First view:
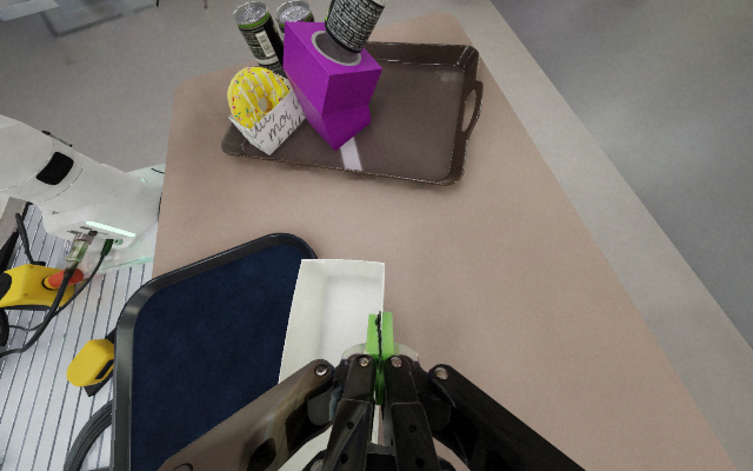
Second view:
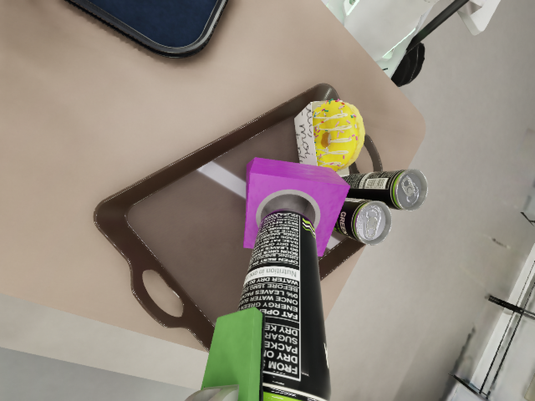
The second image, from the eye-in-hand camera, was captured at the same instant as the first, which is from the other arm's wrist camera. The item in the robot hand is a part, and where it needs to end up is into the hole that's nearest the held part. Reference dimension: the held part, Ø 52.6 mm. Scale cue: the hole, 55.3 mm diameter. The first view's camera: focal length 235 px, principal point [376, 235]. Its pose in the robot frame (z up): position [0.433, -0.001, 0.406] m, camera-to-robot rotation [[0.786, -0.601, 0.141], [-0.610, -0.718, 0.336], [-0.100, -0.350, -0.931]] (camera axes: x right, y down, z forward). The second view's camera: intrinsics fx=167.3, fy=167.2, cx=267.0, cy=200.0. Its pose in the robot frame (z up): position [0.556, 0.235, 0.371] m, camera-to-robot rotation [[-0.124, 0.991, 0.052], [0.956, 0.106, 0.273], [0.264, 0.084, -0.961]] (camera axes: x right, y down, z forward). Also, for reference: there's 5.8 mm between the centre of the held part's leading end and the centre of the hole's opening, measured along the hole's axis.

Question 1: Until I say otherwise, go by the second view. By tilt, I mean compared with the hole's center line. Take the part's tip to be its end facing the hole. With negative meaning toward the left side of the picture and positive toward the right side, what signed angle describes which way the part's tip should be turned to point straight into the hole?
-9°
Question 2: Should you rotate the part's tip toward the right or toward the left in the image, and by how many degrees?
Toward the left, 9°
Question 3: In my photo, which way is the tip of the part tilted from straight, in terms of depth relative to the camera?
Toward the camera
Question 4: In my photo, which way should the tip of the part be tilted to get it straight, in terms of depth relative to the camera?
Away from the camera
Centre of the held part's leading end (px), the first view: [340, 43]
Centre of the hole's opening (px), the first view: [337, 48]
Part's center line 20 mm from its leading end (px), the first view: [348, 26]
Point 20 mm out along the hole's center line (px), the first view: [341, 30]
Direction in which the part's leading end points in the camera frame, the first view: [-0.55, 0.40, 0.73]
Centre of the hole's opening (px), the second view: [287, 218]
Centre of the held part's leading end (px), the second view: [286, 224]
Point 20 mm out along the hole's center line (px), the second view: [289, 231]
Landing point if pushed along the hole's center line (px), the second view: [286, 221]
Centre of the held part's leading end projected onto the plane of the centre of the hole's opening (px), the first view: [339, 48]
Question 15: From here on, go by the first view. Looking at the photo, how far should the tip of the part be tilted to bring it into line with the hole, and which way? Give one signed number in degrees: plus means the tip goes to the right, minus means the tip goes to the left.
11°
